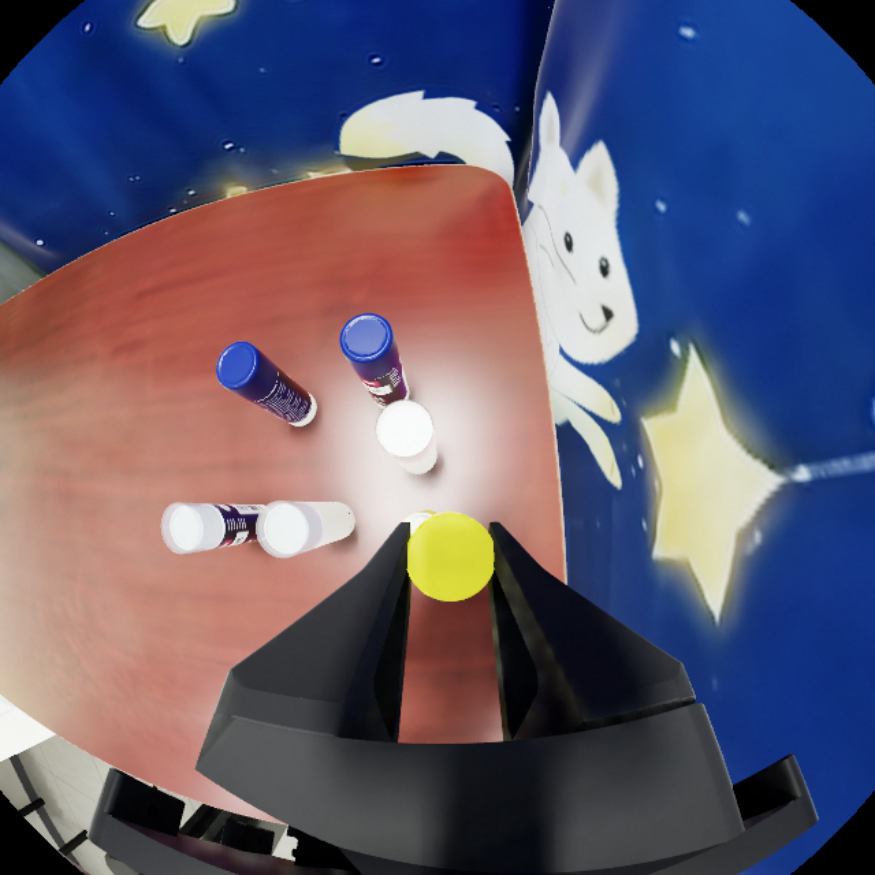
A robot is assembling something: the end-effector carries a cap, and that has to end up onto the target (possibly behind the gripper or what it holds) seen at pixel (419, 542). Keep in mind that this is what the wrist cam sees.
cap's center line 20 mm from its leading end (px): [450, 556]
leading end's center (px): [448, 548]

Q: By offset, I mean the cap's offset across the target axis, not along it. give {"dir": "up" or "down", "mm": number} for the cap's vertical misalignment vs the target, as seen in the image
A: {"dir": "up", "mm": 2}

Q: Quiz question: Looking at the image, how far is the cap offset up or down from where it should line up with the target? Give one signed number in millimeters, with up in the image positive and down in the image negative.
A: +2 mm
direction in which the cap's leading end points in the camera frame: [0.01, 0.17, 0.99]

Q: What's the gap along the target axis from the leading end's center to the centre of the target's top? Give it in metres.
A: Can't tell exactly when looking along the axis: probably 0.023 to 0.041 m. A side view would help.
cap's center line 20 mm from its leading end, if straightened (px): [450, 556]

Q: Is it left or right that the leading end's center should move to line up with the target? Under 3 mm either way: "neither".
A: left
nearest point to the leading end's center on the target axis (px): [414, 552]
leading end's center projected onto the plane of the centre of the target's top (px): [447, 539]
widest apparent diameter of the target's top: 53 px
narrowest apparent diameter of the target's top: 52 px
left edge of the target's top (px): [393, 542]
